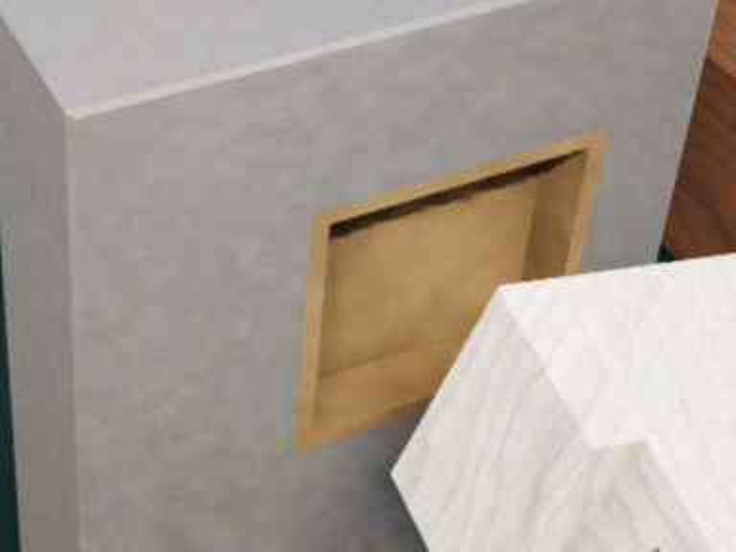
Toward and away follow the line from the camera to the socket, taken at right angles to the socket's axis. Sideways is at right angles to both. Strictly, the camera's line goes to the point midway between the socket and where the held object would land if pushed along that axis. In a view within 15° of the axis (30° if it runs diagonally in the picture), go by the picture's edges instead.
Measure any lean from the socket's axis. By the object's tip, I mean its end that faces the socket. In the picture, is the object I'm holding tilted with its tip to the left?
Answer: No
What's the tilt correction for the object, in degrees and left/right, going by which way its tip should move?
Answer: 8° left
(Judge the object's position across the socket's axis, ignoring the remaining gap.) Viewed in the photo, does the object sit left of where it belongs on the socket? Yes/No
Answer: No
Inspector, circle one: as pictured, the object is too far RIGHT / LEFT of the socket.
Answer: Right
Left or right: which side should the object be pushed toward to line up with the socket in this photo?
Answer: left
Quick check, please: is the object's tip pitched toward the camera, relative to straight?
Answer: Yes
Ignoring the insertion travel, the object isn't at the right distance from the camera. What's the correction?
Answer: Move it farther from the camera.
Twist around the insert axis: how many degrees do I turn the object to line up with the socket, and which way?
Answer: 11°, counterclockwise
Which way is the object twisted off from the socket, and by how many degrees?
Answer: Clockwise, 11°
